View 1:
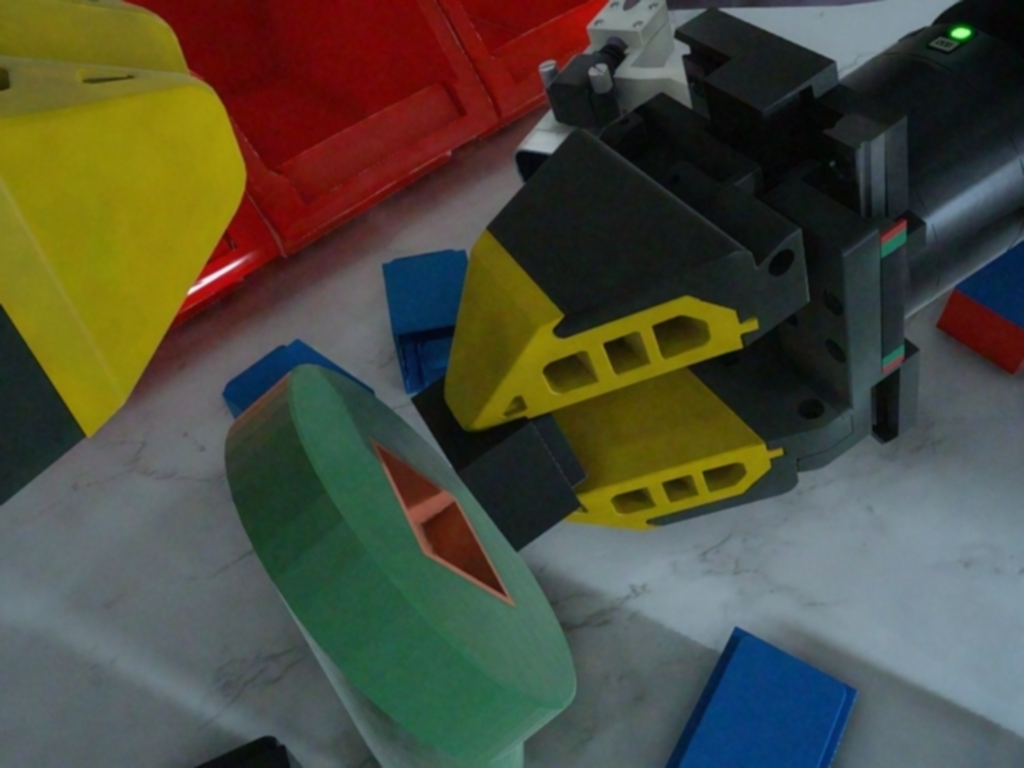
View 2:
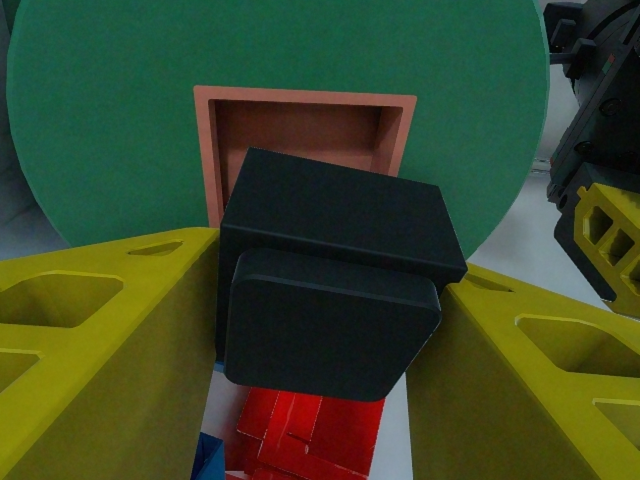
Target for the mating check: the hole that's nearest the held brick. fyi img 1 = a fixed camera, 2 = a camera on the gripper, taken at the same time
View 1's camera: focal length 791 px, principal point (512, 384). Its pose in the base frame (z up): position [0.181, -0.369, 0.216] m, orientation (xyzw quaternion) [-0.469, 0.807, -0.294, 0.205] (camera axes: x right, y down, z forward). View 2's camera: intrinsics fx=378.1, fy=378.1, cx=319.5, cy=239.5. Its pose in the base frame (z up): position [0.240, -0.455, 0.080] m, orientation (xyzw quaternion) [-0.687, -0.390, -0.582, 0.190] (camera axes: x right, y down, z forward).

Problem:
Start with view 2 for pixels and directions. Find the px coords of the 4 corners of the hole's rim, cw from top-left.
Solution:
(207, 98), (404, 106), (370, 248), (222, 252)
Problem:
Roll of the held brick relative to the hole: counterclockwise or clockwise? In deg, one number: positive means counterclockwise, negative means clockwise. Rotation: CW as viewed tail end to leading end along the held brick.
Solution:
-7
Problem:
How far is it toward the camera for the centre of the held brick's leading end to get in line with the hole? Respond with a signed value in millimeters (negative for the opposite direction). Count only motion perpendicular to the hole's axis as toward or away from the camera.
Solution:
5.0
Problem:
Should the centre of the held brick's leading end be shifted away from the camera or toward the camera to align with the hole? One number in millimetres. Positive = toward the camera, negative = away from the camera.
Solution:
5.0
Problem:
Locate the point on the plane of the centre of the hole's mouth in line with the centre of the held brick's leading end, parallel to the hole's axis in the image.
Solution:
(317, 205)
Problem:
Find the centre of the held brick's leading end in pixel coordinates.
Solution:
(325, 238)
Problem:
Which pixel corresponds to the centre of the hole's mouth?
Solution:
(303, 187)
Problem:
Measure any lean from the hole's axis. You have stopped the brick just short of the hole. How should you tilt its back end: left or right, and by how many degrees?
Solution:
Right, 10°
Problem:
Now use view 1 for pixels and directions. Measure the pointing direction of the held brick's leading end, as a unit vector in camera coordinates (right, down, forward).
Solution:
[-0.82, 0.57, -0.07]
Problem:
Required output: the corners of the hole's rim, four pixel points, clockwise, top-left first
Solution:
(376, 444), (454, 500), (508, 598), (426, 549)
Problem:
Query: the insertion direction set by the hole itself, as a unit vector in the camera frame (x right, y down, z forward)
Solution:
[-0.76, 0.65, 0.08]
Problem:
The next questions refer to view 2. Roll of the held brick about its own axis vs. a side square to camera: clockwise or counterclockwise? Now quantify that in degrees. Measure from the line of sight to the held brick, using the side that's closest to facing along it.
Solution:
11 degrees clockwise
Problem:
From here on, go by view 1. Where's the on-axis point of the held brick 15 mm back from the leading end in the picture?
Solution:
(514, 438)
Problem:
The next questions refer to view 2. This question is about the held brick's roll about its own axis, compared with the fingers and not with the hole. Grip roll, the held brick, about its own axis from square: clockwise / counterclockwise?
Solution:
clockwise
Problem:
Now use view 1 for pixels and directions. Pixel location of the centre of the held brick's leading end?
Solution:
(462, 475)
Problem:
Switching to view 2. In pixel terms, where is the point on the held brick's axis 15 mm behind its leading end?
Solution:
(322, 301)
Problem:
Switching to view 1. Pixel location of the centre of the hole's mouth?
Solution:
(442, 521)
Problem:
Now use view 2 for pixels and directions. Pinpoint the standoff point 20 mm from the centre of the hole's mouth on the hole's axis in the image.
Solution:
(317, 255)
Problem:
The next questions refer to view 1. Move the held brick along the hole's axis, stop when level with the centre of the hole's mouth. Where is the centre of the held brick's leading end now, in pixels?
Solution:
(428, 504)
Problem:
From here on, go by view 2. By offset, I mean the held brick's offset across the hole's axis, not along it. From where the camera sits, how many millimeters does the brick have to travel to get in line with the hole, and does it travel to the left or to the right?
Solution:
1.9 mm, to the left
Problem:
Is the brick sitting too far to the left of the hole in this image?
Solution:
No
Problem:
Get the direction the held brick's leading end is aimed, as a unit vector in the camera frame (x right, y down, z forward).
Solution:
[0.04, -0.67, 0.75]
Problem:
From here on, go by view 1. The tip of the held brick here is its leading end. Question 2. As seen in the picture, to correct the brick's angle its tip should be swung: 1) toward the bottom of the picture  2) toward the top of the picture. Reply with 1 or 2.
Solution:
1
